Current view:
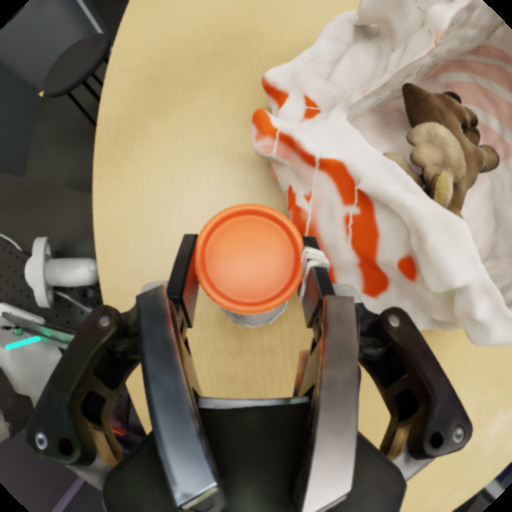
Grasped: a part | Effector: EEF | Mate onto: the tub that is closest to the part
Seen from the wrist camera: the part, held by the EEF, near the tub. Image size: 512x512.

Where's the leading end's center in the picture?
(249, 260)

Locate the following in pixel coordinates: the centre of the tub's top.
(253, 292)

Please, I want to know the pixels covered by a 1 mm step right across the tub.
1.6

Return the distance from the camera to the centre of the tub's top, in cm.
14.4 cm

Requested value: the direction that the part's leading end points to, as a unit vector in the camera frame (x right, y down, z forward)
[-0.05, 0.25, 0.97]

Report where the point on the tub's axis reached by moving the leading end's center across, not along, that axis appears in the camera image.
(253, 301)

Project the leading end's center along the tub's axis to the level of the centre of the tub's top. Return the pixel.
(250, 259)

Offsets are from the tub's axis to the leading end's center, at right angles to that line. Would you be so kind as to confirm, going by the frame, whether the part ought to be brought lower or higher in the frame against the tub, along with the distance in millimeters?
Lower, 19.6 mm

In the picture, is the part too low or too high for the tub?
It's too high in the picture.

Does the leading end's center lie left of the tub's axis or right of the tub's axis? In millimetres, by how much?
2.0 mm left

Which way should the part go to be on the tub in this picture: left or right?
right

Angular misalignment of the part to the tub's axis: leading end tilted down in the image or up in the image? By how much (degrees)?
13.8° down

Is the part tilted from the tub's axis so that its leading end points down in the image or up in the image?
Down
